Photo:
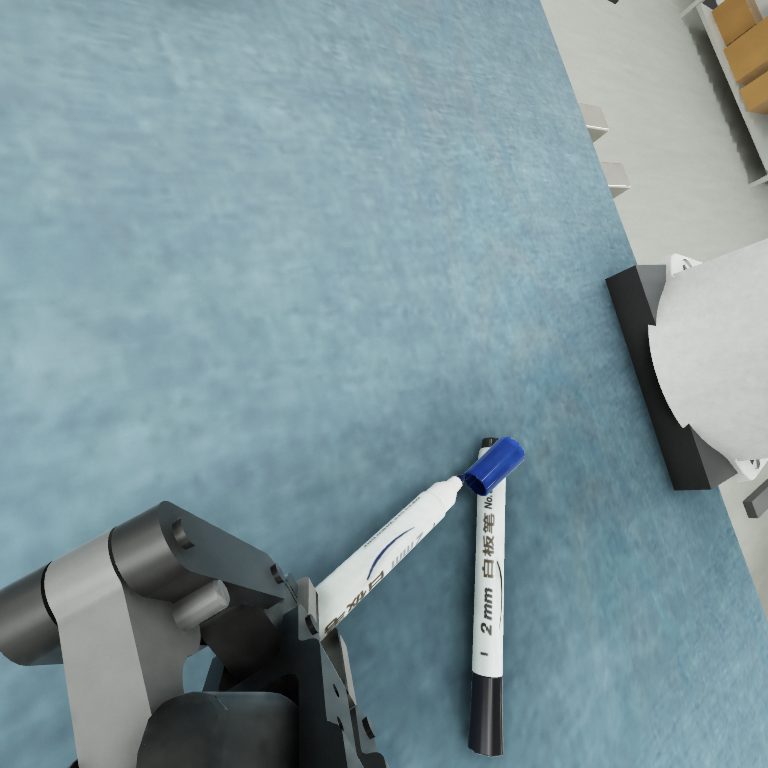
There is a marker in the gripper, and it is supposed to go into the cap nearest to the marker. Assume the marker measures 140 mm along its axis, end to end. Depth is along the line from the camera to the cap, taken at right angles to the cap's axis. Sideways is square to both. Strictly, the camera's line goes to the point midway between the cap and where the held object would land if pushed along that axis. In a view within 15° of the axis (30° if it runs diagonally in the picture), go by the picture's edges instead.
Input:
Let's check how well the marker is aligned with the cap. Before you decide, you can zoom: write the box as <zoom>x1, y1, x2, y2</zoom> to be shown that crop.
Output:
<zoom>400, 430, 500, 530</zoom>
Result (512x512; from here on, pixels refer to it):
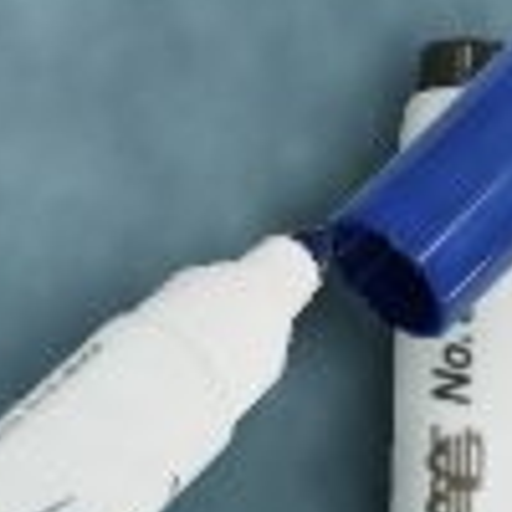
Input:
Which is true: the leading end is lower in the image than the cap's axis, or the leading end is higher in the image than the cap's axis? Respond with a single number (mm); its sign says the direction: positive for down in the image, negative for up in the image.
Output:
-7.0
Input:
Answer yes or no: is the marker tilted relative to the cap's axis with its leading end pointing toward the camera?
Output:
No
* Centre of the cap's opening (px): (384, 278)
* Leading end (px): (323, 234)
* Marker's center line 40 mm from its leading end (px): (71, 473)
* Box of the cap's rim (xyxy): [332, 224, 439, 333]
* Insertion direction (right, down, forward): [0.73, -0.52, 0.44]
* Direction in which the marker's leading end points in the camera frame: [0.65, -0.38, 0.66]
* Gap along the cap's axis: 2.4 mm
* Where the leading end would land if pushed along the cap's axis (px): (339, 219)
